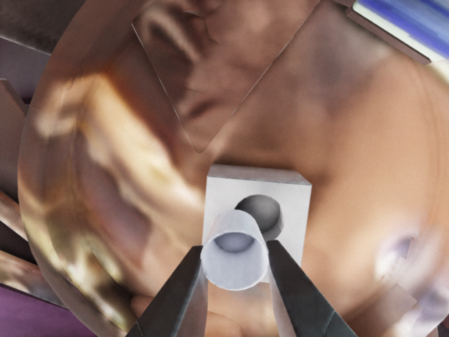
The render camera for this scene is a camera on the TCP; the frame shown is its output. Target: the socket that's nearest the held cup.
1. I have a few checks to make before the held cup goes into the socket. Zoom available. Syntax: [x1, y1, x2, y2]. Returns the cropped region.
[90, 140, 280, 330]
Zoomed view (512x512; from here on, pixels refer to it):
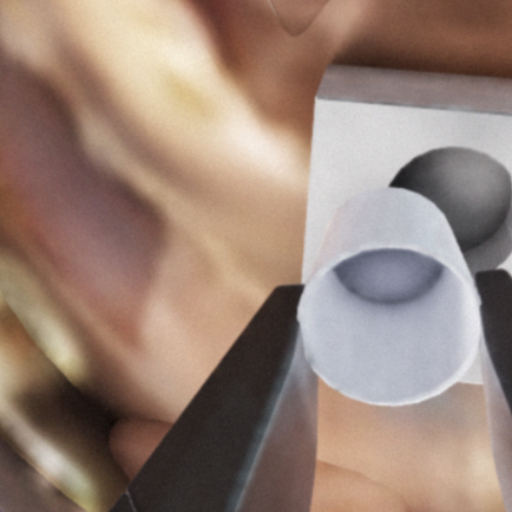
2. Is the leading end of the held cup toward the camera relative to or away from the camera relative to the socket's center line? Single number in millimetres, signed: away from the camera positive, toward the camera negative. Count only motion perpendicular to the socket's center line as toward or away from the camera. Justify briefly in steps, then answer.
Leading end at (388, 245), socket at (453, 215)
Gap along the axis ≈ 13.3 mm
Pushed straight in, it lands at (387, 213)
Its miss has a component of 10.9 px toward the camera
Scale that way ≈ 6.24 px/mm
Offset = 10.9 / 6.24 = 1.7 mm
Answer: -1.7
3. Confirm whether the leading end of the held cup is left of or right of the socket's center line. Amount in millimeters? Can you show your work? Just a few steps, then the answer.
Leading end at (388, 245), socket at (453, 215)
Gap along the axis ≈ 13.3 mm
Pushed straight in, it lands at (387, 213)
Its miss has a component of 64.8 px left
Scale that way ≈ 6.51 px/mm
Offset = 64.8 / 6.51 = 10.0 mm
Answer: 10.0 mm left
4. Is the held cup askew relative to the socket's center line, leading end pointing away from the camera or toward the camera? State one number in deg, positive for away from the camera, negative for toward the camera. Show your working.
Leading end at (388, 245)
10 mm back along its center line: (389, 283)
If it were straight, that would be at (389, 275)
The difference has a component of 8.6 px away from the camera
At about 7.5 px/mm, that's 8.6 / 7.5 = 1.1 mm
Its back end leans asin(1.1 / 10) = 6° that way, so its leading end points toward the camera
Answer: -6
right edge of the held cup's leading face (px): (454, 237)
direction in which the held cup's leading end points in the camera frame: [0.02, -0.28, 0.96]
